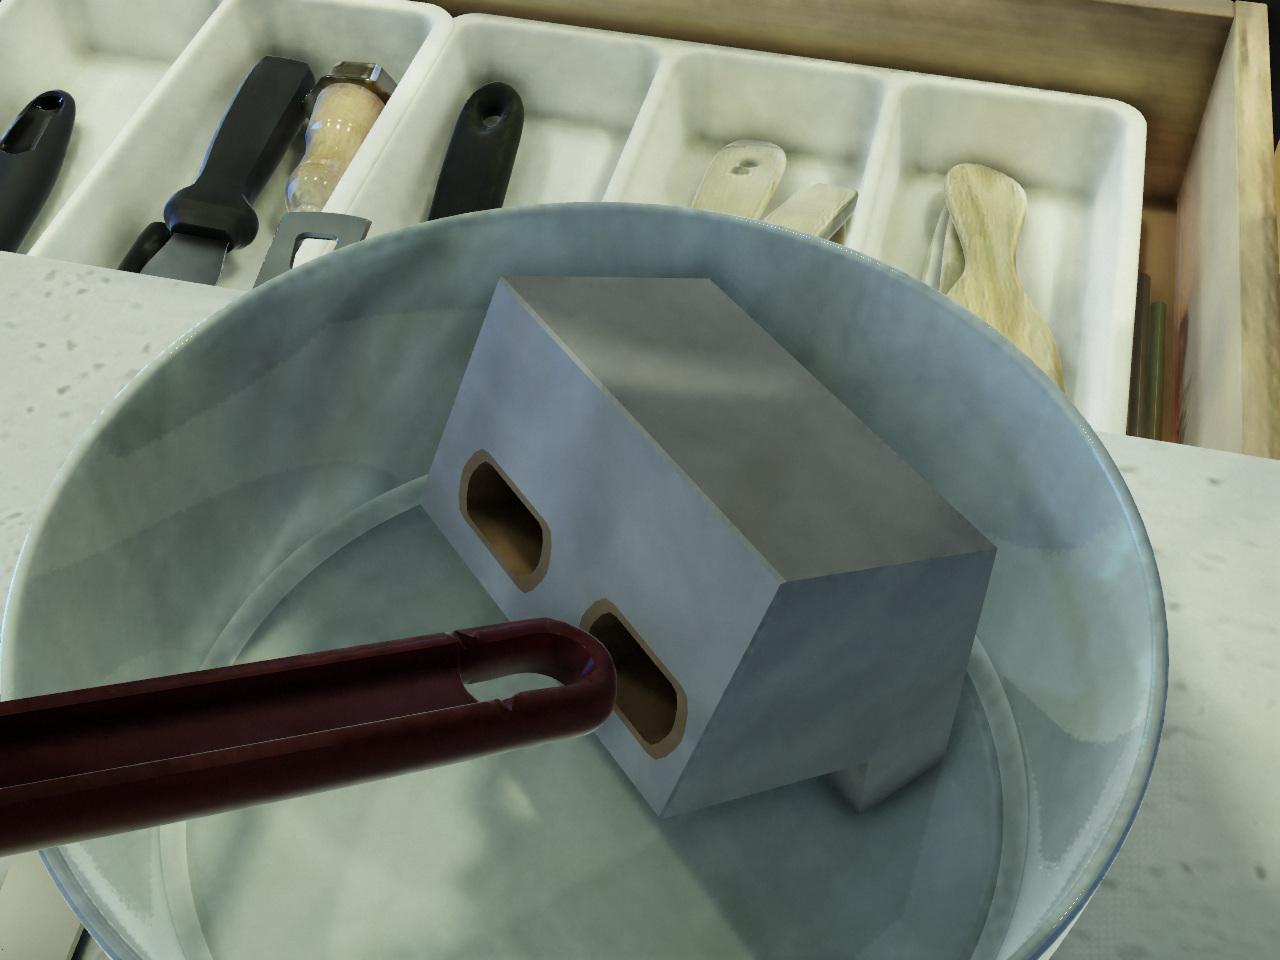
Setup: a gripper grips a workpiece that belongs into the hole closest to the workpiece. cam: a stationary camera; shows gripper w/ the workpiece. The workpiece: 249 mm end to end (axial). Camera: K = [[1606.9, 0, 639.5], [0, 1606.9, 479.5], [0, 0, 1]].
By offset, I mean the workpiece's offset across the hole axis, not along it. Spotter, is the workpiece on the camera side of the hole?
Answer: Yes

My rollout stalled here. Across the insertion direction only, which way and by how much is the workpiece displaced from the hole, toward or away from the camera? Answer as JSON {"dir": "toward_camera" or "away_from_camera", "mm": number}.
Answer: {"dir": "toward_camera", "mm": 4.4}

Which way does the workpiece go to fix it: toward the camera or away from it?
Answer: Away from the camera, 4.4 mm.

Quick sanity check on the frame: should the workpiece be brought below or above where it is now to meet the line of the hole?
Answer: Below

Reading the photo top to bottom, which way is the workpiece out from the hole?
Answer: Toward the top

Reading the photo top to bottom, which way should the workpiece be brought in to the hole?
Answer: Toward the bottom
